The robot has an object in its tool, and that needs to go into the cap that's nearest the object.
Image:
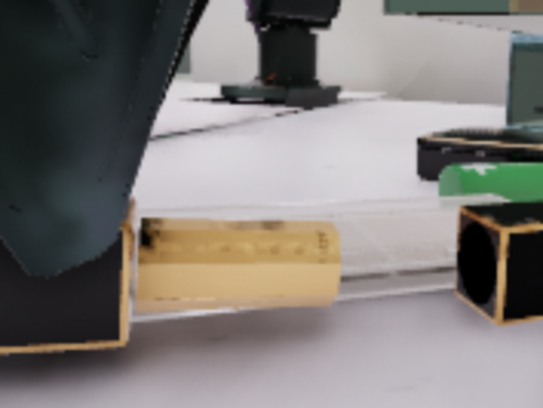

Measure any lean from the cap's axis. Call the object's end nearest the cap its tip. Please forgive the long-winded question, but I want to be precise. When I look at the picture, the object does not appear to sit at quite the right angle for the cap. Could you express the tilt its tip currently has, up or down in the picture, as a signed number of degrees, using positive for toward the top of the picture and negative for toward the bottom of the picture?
-4.8°
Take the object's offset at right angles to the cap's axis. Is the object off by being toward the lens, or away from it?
Away from the lens, 5 mm.
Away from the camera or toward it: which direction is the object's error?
Away from the camera.
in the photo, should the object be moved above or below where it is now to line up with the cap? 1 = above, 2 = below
2
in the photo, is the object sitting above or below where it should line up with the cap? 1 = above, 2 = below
1
